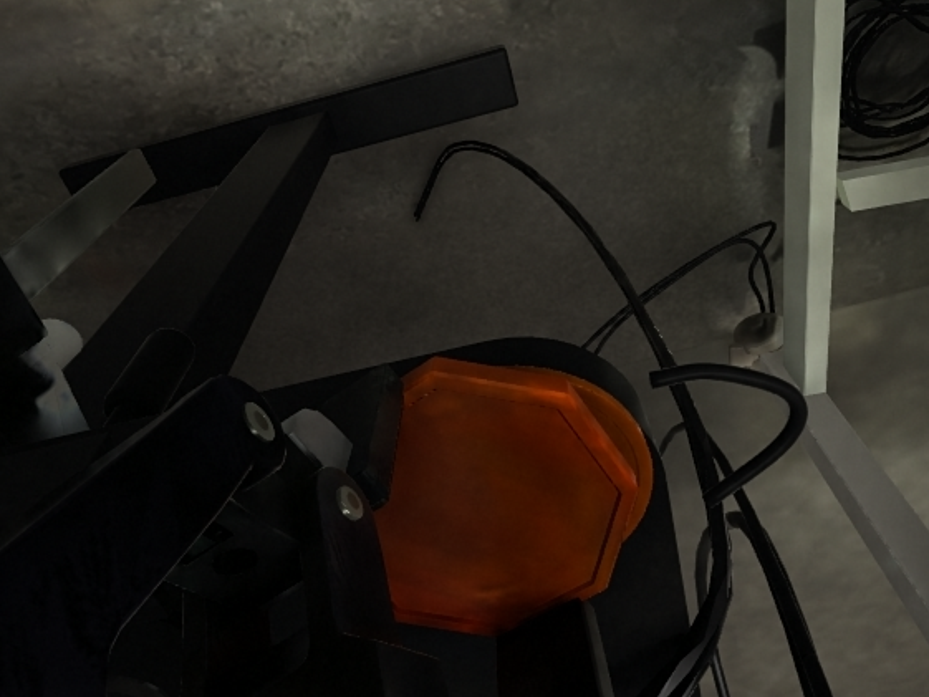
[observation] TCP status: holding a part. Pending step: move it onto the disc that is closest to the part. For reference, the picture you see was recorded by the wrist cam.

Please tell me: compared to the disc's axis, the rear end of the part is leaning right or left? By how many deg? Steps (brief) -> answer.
Leading end at [473, 496]
10 mm back along its center line: [471, 528]
If it were straight, that would be at [474, 533]
The difference has a component of 2.6 px left
At about 5.02 px/mm, that's 2.6 / 5.02 = 0.5 mm
Its rear end leans asin(0.5 / 10) = 3° that way, so its leading end points right
Answer: 3° left

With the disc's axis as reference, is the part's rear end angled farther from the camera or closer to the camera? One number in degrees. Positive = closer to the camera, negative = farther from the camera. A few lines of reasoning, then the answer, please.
If it were straight, the part would be seen about 45° from end-on
It's seen about 38° from end-on
Its rear end leans 45 - 38 = 7° closer to the camera, so its leading end points farther from the camera
Answer: 7

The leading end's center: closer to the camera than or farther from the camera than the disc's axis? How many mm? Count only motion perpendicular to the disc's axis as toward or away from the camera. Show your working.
Leading end at [473, 496], disc at [507, 492]
Gap along the axis ≈ 8.4 mm
Pushed straight on, it lands at [472, 468]
Its miss has a component of 26.3 px closer to the camera
Scale that way ≈ 3.28 px/mm
Offset = 26.3 / 3.28 = 8.0 mm
Answer: 8.0 mm closer
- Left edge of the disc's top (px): [361, 501]
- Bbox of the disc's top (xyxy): [361, 376, 652, 588]
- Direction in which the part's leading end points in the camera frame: [0.03, -0.39, 0.92]
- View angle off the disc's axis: 45°
